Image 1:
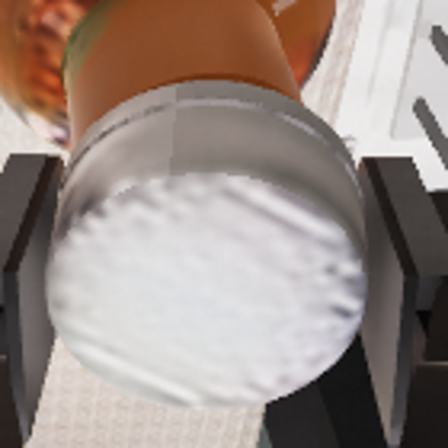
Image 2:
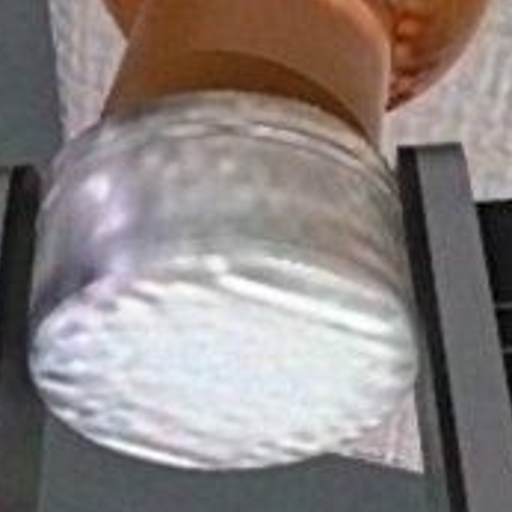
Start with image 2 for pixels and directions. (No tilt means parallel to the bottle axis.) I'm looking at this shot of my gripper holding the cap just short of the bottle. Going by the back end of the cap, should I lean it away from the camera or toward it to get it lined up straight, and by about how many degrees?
Toward the camera, 2°
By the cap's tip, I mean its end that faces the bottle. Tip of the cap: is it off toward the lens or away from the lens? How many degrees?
Toward the lens, 2°
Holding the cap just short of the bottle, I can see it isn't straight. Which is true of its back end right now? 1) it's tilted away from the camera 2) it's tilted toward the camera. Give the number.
1
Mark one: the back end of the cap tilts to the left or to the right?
right
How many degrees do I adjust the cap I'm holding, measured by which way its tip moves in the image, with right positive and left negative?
13°
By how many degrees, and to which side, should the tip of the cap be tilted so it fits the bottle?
13° to the right
